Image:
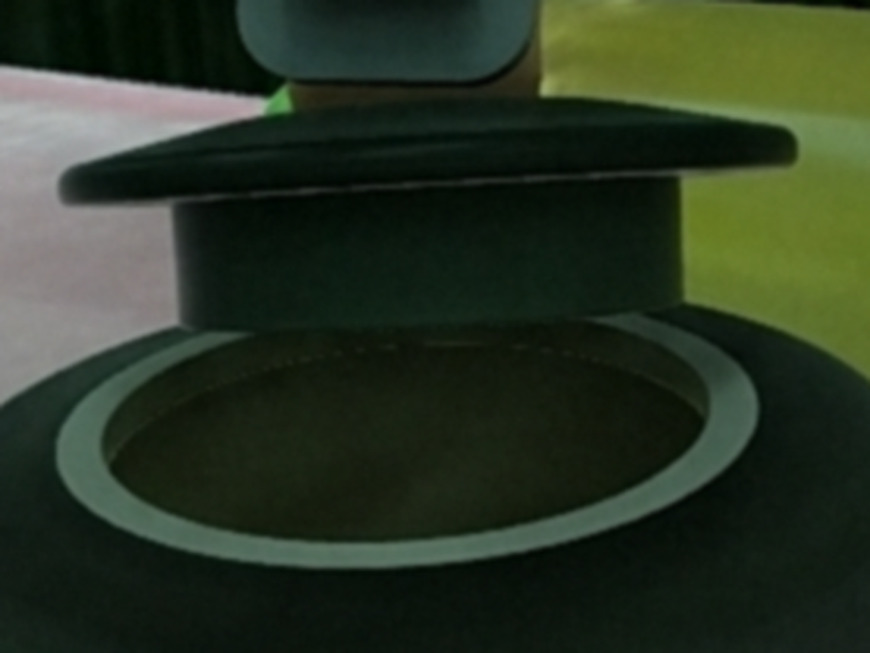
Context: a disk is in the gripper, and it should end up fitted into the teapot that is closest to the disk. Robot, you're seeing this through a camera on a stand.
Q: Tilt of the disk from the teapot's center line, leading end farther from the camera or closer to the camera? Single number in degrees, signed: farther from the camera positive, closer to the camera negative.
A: -16
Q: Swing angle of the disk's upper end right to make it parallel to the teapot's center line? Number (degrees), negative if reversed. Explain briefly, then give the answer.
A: Leading end at (428, 313)
10 mm back along its center line: (422, 193)
If it were straight, that would be at (420, 197)
The difference has a component of 3.2 px right
At about 12.15 px/mm, that's 3.2 / 12.15 = 0.3 mm
Its upper end leans asin(0.3 / 10) = 2° that way, so its leading end points left
=> -2
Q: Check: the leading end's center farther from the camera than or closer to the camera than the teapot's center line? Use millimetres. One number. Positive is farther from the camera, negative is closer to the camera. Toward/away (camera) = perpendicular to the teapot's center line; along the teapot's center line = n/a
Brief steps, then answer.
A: Leading end at (428, 313), teapot at (400, 404)
Gap along the axis ≈ 7.0 mm
Pushed straight in, it lands at (433, 390)
Its miss has a component of 11.7 px farther from the camera
Scale that way ≈ 4.38 px/mm
Offset = 11.7 / 4.38 = 2.7 mm
=> 2.7
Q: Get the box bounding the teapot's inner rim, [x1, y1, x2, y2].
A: [101, 305, 708, 540]
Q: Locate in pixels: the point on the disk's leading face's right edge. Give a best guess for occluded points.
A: (681, 300)
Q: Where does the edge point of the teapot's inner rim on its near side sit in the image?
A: (407, 540)
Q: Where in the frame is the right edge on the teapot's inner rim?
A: (707, 381)
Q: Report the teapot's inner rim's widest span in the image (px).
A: 608 px
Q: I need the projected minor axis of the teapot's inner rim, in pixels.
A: 231 px
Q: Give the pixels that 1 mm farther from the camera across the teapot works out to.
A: 4.5
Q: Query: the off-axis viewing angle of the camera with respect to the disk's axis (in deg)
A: 87 deg
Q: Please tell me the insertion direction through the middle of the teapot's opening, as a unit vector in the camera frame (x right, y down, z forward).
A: [0.09, 0.93, 0.36]
